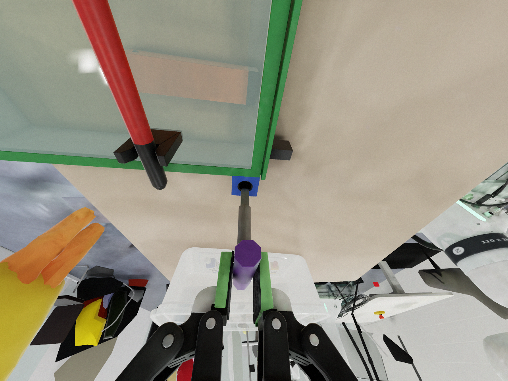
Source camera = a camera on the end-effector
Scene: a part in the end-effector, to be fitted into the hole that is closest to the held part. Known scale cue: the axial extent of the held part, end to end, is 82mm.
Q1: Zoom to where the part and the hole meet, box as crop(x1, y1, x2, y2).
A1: crop(180, 140, 280, 240)
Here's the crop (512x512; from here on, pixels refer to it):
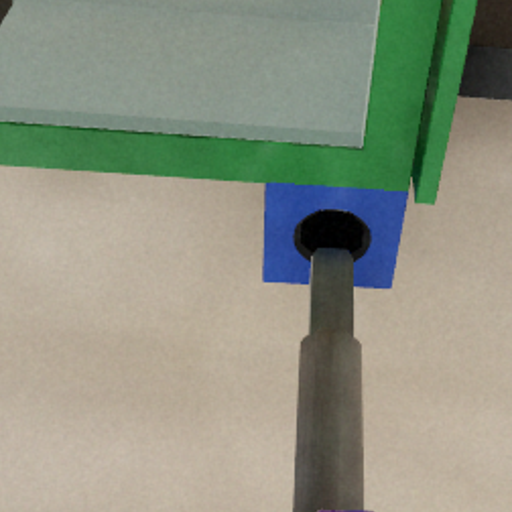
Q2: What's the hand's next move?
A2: Tilt the part's tail end 6° nearer to the camera, pivoting on its leading end. Then guide it straight in.
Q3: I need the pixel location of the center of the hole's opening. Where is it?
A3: (332, 238)
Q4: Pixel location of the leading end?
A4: (331, 257)
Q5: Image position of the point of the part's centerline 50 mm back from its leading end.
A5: (328, 498)
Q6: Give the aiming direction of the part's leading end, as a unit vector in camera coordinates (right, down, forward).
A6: [-0.03, -0.76, 0.64]
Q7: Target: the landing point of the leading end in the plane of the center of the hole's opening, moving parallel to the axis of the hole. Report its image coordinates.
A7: (331, 232)
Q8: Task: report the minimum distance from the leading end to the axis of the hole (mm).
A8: 1.7 mm
